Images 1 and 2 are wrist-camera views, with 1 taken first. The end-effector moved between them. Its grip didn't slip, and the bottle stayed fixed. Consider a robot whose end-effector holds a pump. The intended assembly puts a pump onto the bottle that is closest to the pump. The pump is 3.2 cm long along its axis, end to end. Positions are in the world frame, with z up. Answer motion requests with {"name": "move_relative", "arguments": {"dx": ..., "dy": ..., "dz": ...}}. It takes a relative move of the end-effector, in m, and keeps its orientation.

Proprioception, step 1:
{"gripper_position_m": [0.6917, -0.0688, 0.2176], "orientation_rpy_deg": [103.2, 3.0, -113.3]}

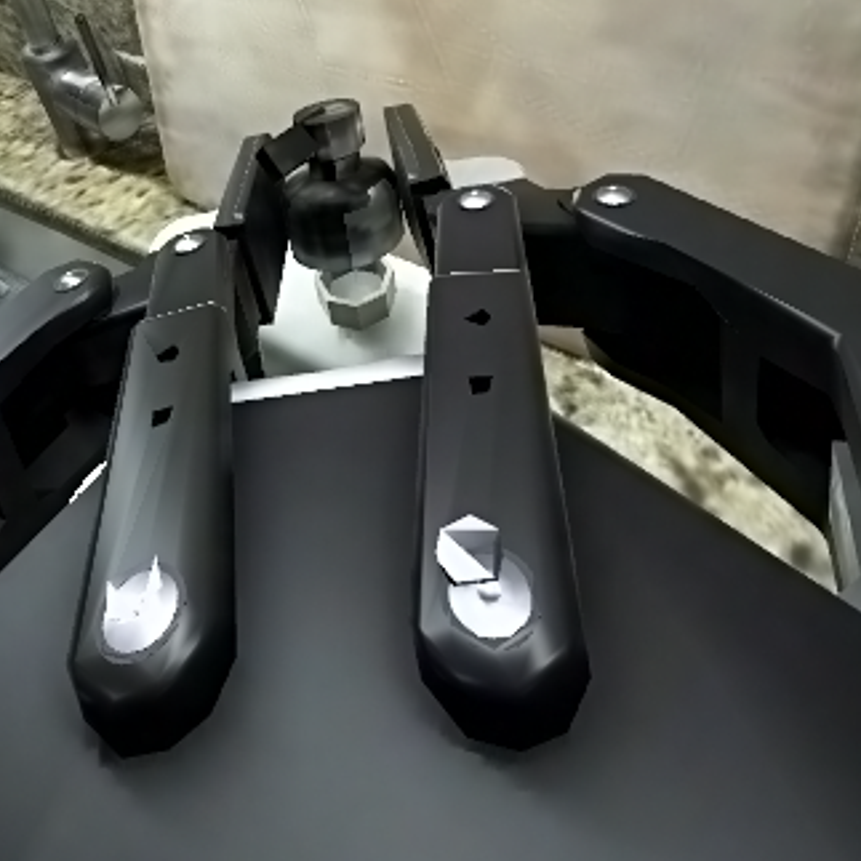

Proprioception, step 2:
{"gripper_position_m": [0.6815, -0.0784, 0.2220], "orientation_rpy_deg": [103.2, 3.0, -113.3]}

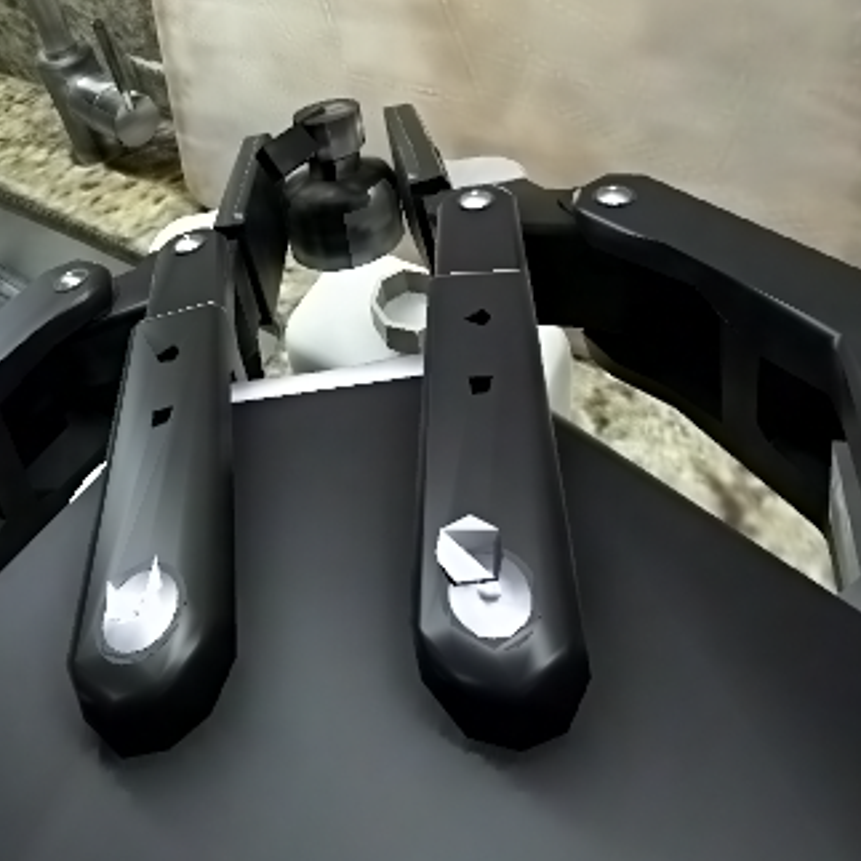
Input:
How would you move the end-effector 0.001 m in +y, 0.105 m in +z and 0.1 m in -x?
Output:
{"name": "move_relative", "arguments": {"dx": -0.1000, "dy": 0.0010, "dz": 0.1050}}
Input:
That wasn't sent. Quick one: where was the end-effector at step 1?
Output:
[0.6917, -0.0688, 0.2176]
